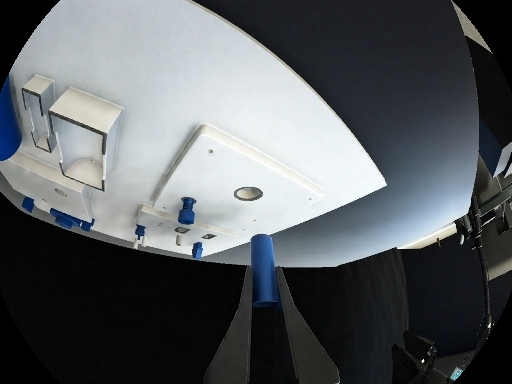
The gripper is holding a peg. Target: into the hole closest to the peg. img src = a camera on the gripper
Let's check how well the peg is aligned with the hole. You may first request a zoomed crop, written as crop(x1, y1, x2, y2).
crop(170, 160, 360, 350)
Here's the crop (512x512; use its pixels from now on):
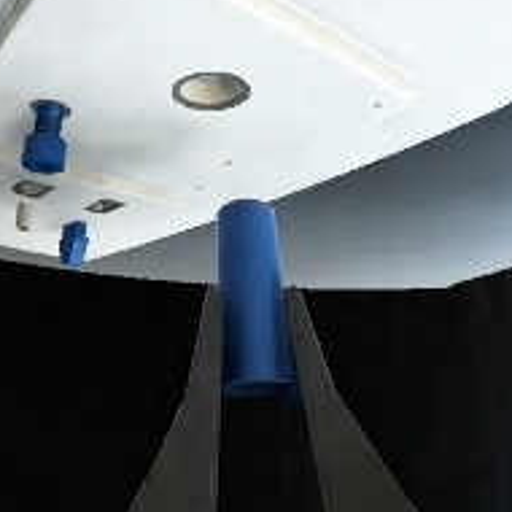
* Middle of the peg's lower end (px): (245, 214)
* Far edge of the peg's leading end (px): (245, 229)
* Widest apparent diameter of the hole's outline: 62 px
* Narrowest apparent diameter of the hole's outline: 31 px
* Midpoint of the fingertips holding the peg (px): (255, 298)
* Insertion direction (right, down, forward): [-0.03, -0.86, 0.50]
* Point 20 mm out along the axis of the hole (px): (211, 160)
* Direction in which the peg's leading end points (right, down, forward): [-0.03, -0.66, 0.75]
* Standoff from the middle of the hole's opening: 30.8 mm
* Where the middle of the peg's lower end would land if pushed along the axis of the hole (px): (241, 114)
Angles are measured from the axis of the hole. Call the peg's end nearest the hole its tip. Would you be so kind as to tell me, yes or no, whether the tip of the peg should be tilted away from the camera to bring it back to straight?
No
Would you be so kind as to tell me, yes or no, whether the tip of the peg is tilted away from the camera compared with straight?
Yes
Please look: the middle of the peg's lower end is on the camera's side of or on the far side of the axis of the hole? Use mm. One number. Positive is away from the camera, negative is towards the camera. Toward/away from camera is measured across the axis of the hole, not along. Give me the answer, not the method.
13.8
